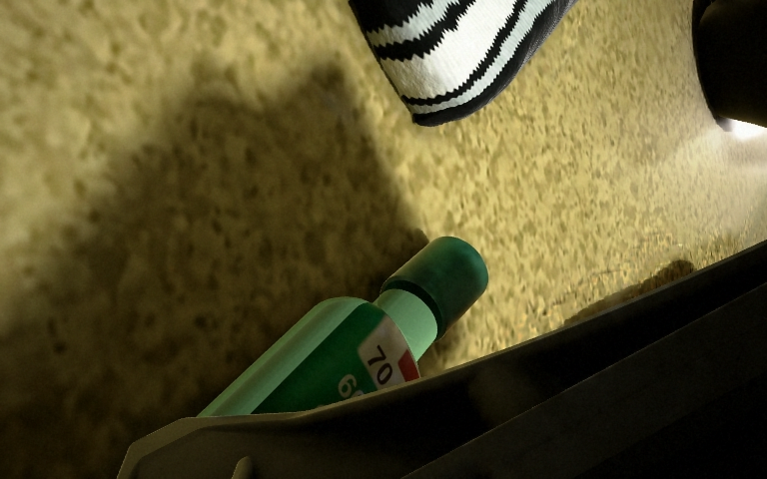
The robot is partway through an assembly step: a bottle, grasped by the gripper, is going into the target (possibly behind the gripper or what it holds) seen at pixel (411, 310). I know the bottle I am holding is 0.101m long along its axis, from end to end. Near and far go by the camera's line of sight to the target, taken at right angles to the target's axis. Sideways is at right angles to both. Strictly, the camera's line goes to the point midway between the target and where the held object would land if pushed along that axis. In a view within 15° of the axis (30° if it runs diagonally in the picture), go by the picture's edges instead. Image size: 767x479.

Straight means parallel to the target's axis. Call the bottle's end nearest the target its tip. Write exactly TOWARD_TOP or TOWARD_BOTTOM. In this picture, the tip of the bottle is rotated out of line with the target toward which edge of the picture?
TOWARD_TOP

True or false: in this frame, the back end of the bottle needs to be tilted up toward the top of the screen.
True

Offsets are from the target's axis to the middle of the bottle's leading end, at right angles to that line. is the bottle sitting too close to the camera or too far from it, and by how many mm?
too close to the camera, 1.9 mm

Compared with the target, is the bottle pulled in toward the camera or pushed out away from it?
Pulled in

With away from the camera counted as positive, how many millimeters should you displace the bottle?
1.9 mm
